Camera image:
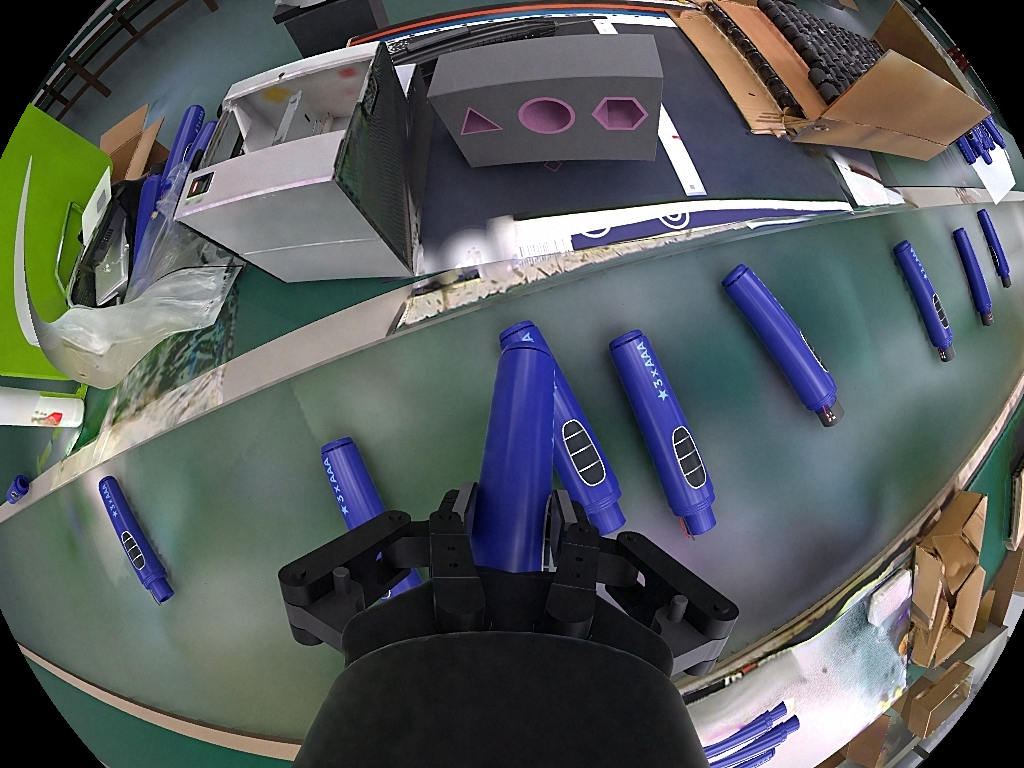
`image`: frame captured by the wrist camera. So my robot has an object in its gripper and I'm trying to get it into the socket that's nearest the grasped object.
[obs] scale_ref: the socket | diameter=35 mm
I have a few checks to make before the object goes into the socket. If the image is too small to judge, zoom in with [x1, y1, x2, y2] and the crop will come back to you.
[280, 20, 890, 630]
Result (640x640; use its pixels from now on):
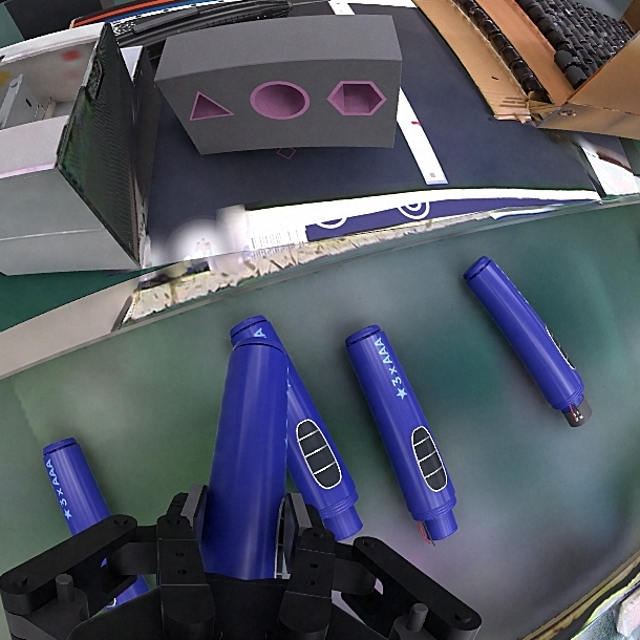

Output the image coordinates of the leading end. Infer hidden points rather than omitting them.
x=259, y=349

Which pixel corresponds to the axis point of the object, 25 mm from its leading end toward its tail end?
x=255, y=390

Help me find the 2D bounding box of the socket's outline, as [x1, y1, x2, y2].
[254, 84, 305, 116]

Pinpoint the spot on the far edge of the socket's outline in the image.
x=278, y=116

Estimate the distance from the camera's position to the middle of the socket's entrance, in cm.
30.3 cm

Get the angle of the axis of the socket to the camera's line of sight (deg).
46

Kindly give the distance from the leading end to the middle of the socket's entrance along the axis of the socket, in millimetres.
176.7

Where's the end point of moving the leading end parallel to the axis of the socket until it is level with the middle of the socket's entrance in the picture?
x=275, y=101

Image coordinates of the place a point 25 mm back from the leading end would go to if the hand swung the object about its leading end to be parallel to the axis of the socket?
x=256, y=394

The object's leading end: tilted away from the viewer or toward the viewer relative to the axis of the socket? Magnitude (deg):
23 degrees away

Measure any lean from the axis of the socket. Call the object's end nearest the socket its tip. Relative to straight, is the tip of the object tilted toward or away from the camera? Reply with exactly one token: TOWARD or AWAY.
AWAY

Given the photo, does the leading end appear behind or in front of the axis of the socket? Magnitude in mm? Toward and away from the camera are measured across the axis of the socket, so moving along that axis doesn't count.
0.2 mm behind

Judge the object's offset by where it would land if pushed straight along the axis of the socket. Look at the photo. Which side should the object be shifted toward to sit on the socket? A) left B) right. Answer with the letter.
B

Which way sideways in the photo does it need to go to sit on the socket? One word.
right

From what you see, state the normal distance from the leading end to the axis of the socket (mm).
3.2
